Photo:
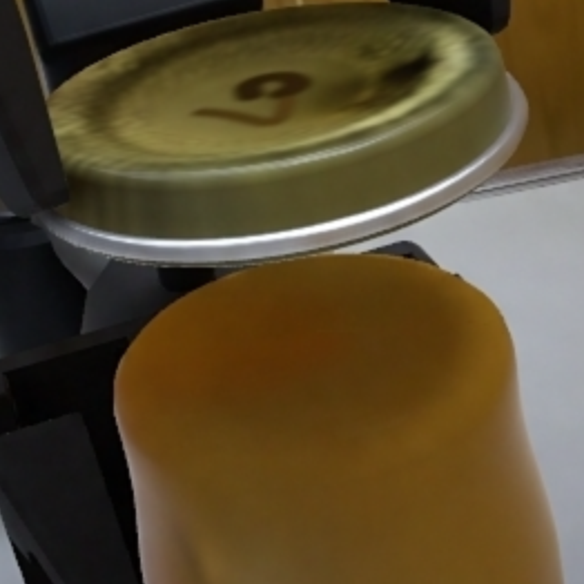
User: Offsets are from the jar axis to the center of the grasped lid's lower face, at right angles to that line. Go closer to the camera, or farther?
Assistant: Farther.
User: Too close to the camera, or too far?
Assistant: Too close.
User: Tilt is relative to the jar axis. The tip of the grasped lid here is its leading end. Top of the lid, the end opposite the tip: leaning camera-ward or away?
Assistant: Camera-ward
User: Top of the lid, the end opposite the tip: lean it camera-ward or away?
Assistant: Away
